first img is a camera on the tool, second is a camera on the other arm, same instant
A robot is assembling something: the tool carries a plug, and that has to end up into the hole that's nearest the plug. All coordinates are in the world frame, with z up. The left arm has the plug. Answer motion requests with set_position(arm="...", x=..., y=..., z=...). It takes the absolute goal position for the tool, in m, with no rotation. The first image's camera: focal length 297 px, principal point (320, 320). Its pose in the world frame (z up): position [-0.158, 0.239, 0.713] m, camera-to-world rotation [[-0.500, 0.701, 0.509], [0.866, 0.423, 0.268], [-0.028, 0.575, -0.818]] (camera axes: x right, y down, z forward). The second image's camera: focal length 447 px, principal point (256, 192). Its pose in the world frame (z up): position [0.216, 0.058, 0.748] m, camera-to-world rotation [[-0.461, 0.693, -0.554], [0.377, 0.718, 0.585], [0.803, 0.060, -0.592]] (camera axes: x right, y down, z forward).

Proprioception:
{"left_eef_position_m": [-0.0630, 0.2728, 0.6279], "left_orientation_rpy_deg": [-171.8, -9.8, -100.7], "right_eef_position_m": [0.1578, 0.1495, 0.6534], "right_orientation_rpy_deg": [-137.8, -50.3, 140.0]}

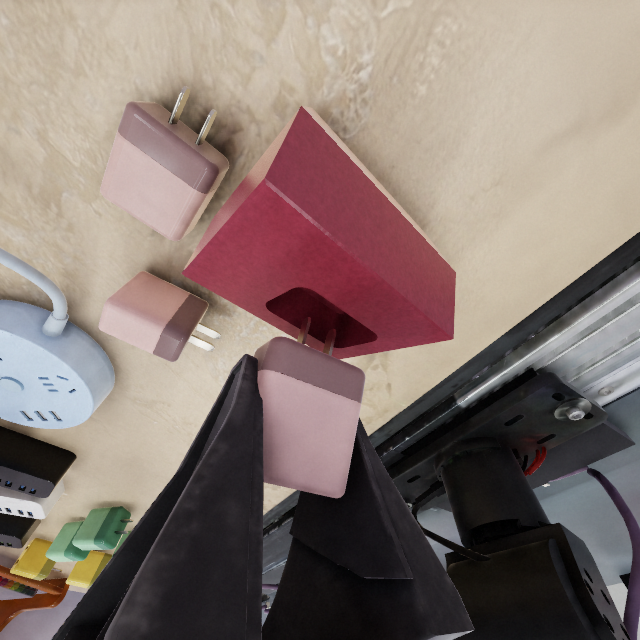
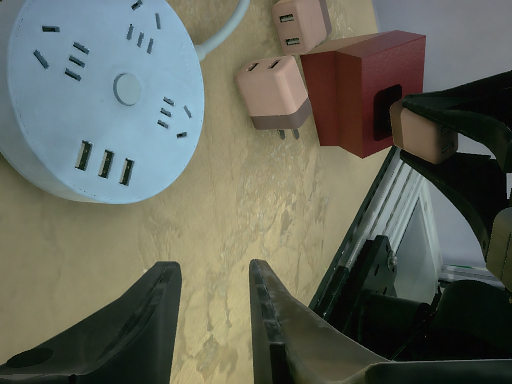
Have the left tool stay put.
set_position(arm="left", x=-0.0630, y=0.2728, z=0.6279)
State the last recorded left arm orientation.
[-171.8, -9.8, -100.7]
